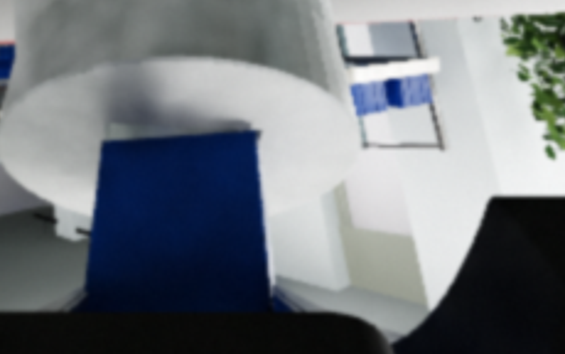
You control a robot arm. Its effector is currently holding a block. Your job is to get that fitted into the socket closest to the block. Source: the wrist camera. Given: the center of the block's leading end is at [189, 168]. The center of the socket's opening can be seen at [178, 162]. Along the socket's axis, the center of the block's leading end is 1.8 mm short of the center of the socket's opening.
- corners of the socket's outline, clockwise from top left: [103, 123], [262, 130], [238, 194], [106, 189]
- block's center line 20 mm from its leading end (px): [189, 239]
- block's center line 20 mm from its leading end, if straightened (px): [190, 238]

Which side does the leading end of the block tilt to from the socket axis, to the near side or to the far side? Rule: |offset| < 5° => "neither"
neither

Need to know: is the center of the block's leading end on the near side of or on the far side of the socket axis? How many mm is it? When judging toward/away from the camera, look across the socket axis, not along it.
0.4 mm to the far side

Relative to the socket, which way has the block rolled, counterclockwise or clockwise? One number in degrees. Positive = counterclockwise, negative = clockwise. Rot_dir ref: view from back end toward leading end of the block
14

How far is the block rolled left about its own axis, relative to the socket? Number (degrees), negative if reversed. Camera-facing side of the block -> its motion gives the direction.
14

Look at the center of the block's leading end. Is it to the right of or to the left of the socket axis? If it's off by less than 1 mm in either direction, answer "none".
right

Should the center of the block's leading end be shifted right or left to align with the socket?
left

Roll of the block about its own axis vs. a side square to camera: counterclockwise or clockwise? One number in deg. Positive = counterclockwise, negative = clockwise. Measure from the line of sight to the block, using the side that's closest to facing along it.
9

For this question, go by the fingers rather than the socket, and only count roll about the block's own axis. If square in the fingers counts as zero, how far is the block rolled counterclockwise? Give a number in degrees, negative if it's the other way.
10
